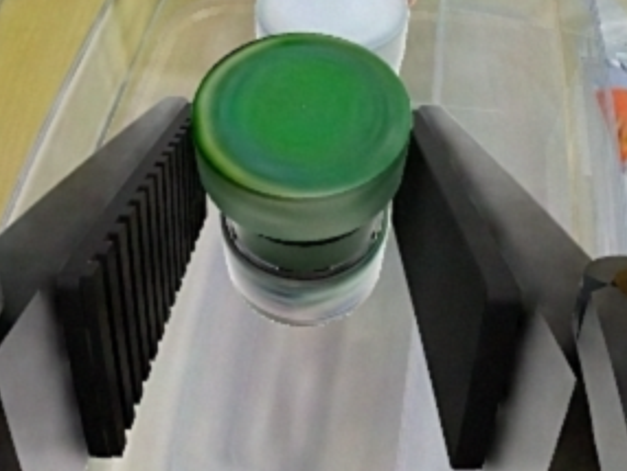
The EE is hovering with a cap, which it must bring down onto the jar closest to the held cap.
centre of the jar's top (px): (304,178)
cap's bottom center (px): (301,152)
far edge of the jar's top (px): (304,118)
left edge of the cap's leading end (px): (197,153)
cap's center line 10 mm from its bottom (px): (301,112)
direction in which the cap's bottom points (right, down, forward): [-0.03, 0.44, 0.90]
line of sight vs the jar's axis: 35°
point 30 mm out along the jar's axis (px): (304,57)
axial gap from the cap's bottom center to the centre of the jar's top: 11.1 mm
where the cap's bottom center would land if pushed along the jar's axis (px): (301,190)
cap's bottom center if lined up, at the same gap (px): (304,139)
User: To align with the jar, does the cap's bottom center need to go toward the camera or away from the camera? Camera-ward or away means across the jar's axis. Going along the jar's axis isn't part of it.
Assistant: away
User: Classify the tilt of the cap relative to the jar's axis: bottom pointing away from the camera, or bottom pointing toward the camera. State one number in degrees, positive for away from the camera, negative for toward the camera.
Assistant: 0
